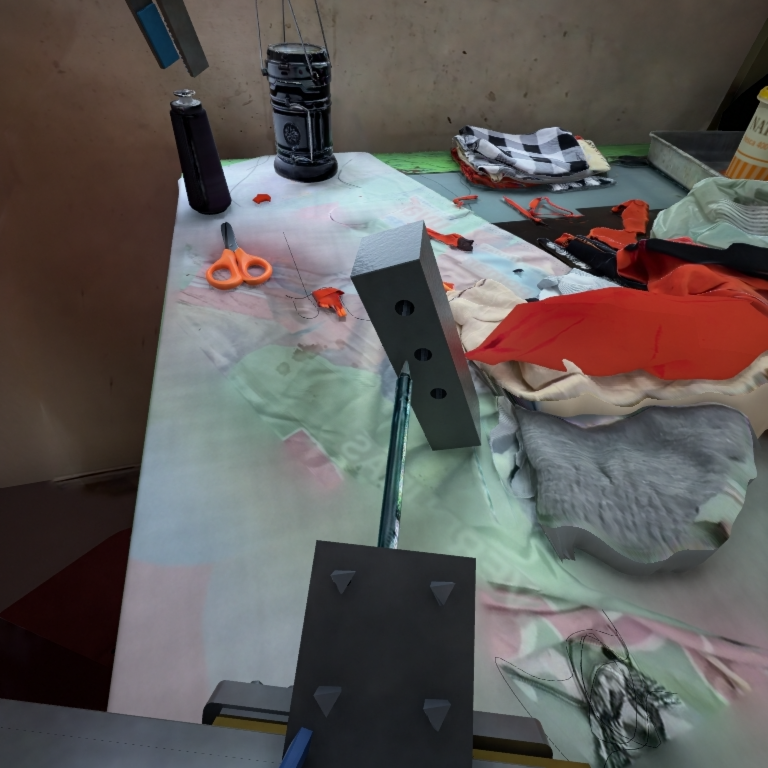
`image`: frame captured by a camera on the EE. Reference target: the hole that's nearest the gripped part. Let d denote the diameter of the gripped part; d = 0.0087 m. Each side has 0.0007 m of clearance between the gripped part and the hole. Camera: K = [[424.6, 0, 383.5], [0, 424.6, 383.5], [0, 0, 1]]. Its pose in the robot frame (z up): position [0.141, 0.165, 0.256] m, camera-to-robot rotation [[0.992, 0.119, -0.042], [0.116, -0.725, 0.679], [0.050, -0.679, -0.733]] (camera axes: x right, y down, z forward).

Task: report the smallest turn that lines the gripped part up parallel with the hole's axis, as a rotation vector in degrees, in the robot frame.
[-8, 0, -1]

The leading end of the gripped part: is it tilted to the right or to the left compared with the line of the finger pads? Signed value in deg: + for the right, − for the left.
1

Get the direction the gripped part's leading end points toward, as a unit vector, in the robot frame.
[-0.01, 0.99, 0.14]

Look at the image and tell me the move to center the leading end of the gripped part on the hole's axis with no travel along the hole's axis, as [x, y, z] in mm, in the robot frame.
[8.8, 0.0, -0.3]

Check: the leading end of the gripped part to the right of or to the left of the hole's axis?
left

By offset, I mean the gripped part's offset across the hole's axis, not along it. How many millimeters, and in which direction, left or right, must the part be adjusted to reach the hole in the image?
8.8 mm, right

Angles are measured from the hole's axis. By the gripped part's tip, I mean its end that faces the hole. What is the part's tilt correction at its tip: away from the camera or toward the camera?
The tip needs 8° away from the camera.

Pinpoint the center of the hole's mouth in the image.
(423, 354)

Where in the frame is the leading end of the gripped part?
(406, 359)

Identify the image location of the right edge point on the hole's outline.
(432, 355)

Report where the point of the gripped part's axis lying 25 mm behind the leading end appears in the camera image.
(402, 397)

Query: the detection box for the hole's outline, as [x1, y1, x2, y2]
[414, 348, 432, 361]

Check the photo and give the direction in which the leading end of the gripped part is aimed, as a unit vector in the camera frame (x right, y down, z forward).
[0.11, -0.81, 0.57]

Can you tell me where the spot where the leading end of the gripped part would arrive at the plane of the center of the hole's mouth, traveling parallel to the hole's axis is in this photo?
(407, 352)

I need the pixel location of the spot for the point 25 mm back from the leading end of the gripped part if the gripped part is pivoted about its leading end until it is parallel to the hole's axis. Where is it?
(402, 392)
